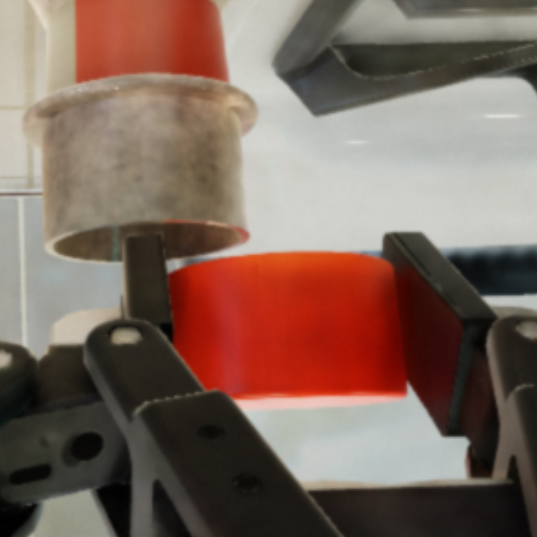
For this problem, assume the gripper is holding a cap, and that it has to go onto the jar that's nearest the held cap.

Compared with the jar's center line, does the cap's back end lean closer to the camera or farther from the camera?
Closer
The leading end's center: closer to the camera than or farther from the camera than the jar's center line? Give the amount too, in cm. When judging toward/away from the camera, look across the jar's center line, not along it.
0.80 cm farther
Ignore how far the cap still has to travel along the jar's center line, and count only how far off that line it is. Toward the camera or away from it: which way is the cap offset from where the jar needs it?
Away
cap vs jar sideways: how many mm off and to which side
23.0 mm, right
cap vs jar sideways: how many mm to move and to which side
23.0 mm, left
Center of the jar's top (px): (146, 244)
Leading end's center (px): (274, 275)
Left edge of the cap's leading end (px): (161, 281)
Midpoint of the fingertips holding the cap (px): (266, 273)
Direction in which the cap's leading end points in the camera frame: [-0.03, -0.96, 0.27]
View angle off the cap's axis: 79 deg
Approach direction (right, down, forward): [-0.05, -0.97, 0.25]
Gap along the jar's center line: 0.61 cm
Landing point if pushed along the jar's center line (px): (271, 243)
